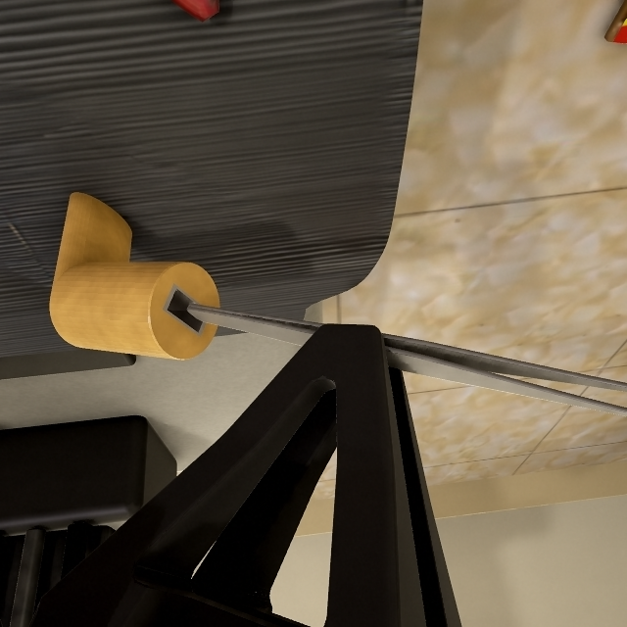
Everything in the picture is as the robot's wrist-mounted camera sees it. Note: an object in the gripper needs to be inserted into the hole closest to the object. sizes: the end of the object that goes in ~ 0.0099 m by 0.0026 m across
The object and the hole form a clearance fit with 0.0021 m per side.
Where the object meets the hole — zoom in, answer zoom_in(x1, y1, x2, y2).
zoom_in(140, 190, 320, 370)
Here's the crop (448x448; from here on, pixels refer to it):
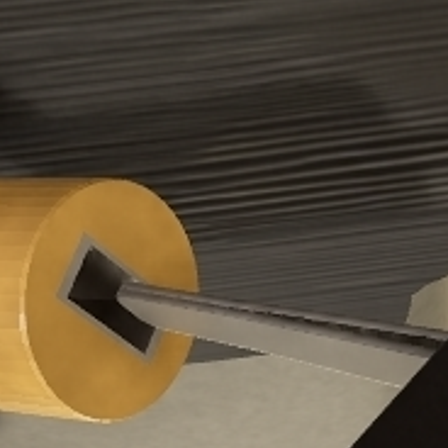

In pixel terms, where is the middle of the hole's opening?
[118, 300]

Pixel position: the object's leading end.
[131, 302]

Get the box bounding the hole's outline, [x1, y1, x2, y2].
[66, 243, 165, 354]

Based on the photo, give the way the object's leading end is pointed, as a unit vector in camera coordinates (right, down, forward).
[-0.82, -0.14, 0.56]

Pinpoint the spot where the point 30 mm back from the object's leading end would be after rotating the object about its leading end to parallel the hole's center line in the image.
[343, 315]

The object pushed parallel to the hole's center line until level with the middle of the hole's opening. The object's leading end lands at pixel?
[128, 302]

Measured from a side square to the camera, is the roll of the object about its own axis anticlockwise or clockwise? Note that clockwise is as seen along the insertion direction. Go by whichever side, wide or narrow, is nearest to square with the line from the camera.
Clockwise

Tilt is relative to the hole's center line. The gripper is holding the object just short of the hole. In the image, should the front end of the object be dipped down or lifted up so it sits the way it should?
down

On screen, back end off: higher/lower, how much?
Lower, 5.6°

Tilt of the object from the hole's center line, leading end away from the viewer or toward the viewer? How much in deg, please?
Away, 2.9°

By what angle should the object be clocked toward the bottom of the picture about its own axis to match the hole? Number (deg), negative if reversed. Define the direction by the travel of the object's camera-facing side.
1.8

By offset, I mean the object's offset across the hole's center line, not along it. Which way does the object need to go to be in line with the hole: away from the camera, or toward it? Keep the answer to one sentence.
It needs to go toward the camera.
